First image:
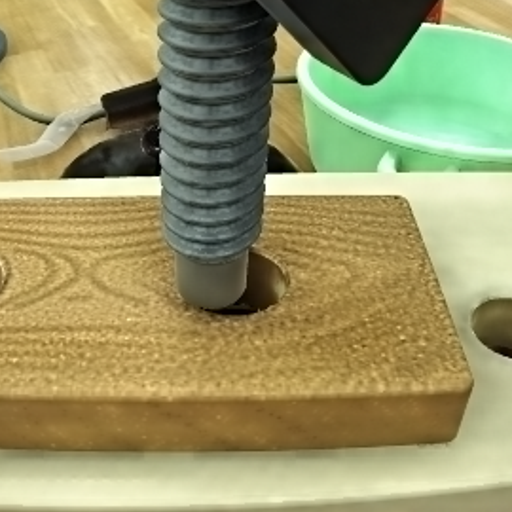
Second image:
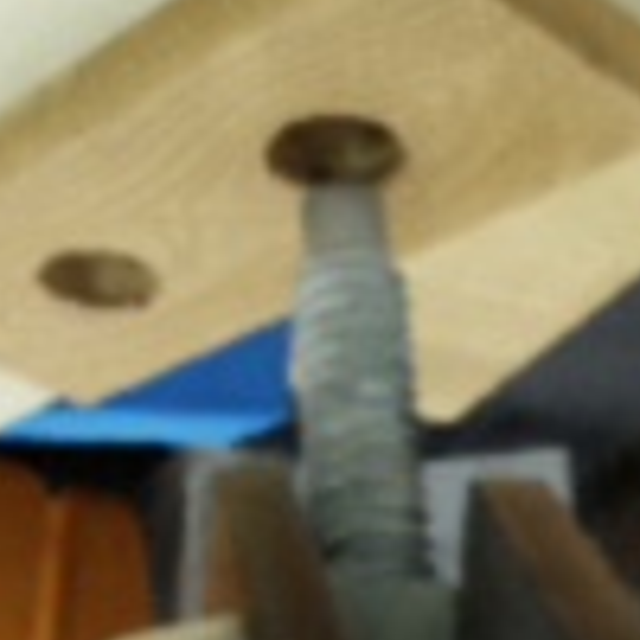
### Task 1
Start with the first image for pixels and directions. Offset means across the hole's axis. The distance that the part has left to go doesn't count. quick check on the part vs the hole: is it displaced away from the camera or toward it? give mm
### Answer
toward the camera, 4 mm
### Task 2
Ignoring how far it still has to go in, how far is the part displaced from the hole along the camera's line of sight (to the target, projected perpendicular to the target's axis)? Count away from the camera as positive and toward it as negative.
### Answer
-4 mm
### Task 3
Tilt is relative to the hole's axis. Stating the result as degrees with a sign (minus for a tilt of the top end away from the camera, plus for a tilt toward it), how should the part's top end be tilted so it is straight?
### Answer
-4.9°
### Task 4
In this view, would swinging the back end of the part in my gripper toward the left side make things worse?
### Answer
No
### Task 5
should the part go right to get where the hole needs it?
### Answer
yes
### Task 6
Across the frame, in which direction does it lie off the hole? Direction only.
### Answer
left
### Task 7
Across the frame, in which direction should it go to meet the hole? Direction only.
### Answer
right
